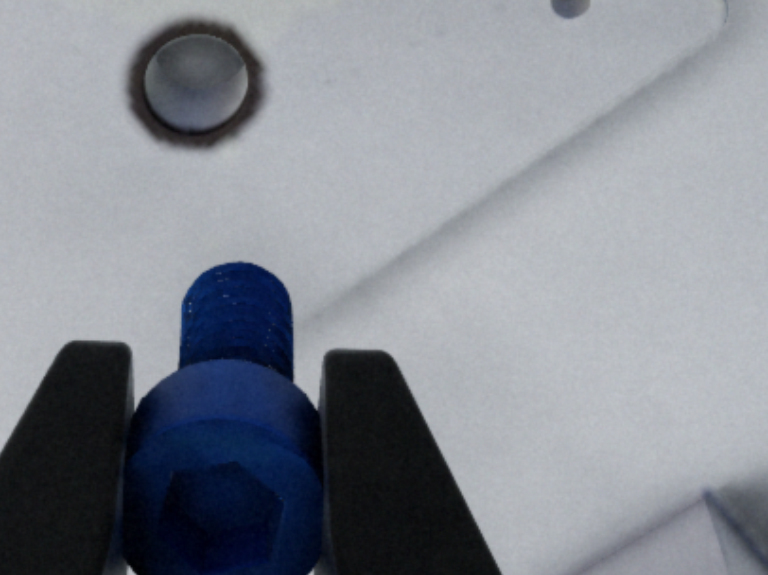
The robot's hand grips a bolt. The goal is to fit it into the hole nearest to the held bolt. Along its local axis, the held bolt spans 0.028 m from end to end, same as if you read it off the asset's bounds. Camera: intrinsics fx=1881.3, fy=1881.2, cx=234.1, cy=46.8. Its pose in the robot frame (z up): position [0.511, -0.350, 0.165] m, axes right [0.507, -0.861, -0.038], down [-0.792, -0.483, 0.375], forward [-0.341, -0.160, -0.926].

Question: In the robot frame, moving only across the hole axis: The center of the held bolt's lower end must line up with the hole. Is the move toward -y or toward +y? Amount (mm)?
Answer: +y, 5.6 mm
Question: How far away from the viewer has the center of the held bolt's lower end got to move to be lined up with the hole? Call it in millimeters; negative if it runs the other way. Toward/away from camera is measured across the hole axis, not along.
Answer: -2.4
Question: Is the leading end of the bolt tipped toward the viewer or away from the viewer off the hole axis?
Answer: away
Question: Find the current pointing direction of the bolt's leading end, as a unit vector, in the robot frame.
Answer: [-0.09, -0.04, -1.00]
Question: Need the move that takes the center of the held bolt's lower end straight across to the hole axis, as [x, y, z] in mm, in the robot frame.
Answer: [0.0, 5.6, 0.0]
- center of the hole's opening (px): [195, 85]
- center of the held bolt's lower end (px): [237, 310]
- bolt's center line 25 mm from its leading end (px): [224, 490]
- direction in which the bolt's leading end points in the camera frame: [0.03, -0.29, 0.96]
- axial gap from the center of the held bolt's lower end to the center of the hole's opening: 33.4 mm
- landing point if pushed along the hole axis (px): [251, 116]
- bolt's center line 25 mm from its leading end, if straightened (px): [221, 525]
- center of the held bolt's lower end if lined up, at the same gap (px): [168, 273]
